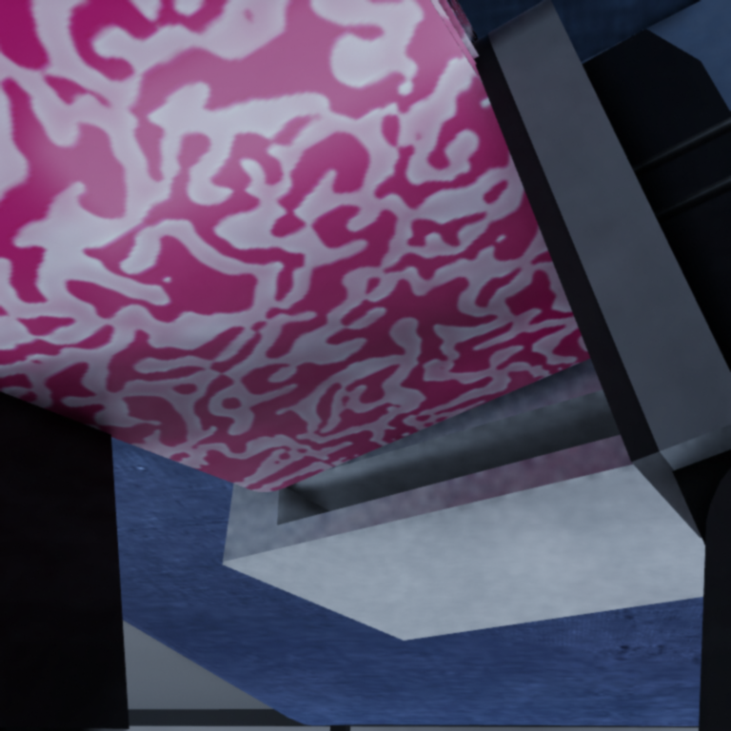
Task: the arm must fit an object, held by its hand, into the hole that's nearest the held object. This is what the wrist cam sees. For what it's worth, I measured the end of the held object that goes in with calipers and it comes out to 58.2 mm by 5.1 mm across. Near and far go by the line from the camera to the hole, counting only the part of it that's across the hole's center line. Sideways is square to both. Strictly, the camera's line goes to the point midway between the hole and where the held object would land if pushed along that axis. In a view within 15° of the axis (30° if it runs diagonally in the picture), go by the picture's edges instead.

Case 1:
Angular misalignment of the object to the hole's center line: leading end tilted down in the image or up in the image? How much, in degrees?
up, 1°
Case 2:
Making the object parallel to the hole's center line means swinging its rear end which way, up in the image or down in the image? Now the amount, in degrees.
up, 1°
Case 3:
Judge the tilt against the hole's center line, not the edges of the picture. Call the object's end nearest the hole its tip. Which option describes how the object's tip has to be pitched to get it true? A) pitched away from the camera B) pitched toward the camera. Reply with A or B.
B
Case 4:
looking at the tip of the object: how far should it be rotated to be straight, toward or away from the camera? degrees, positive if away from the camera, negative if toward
-12°
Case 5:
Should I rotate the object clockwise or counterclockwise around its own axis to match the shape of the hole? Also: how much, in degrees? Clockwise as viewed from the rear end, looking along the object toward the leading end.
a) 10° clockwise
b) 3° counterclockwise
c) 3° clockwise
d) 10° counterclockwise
a
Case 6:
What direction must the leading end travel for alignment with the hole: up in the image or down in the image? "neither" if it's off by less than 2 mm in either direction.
down
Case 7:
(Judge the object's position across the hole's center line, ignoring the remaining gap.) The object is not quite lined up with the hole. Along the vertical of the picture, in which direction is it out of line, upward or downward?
Upward
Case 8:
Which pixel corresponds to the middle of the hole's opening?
[438, 460]
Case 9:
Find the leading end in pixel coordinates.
[435, 409]
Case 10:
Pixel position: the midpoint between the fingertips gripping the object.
[249, 276]
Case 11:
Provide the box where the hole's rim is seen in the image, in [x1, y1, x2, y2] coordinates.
[275, 377, 652, 525]
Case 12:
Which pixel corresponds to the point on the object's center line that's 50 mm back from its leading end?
[203, 238]
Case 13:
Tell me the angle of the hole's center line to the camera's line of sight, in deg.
41°
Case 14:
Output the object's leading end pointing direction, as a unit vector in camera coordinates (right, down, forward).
[0.48, 0.35, 0.80]
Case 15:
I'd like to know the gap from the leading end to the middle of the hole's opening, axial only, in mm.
5 mm
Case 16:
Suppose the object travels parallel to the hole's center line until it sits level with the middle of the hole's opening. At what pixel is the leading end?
[453, 423]
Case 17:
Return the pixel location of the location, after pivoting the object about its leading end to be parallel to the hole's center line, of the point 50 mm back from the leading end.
[156, 197]
